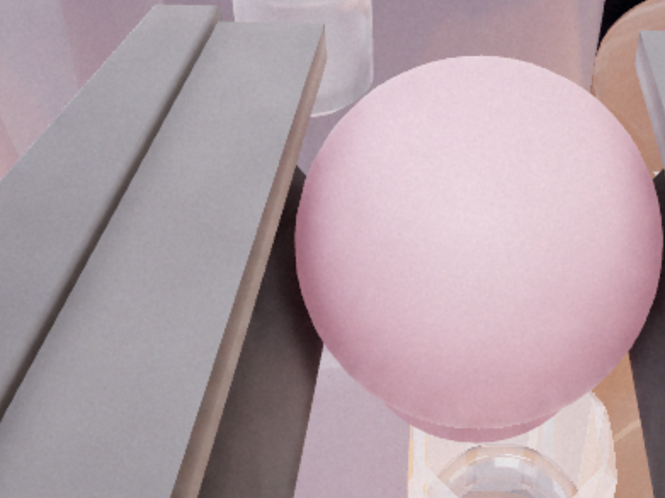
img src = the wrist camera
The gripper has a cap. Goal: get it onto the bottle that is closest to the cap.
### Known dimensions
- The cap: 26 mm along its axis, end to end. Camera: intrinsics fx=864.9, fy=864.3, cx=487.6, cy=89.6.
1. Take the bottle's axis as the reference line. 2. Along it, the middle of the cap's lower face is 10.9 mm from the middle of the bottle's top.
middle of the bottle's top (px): [513, 433]
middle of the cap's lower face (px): [475, 325]
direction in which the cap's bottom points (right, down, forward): [-0.03, 0.68, 0.73]
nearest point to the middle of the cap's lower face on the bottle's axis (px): [521, 349]
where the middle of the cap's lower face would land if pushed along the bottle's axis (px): [471, 408]

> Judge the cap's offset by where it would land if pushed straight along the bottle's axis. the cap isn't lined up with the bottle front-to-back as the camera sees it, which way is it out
back, away from the camera

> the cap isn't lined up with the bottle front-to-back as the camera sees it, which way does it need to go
forward, toward the camera

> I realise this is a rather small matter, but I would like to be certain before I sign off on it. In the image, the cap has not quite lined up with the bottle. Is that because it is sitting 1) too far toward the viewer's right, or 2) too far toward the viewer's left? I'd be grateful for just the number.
2

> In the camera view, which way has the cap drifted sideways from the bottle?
To the left

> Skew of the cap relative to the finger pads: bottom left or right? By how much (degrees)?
0°

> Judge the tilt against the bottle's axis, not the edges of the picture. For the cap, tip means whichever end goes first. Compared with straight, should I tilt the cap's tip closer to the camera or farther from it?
Closer to the camera.

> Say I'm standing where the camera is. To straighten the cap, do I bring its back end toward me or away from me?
Away
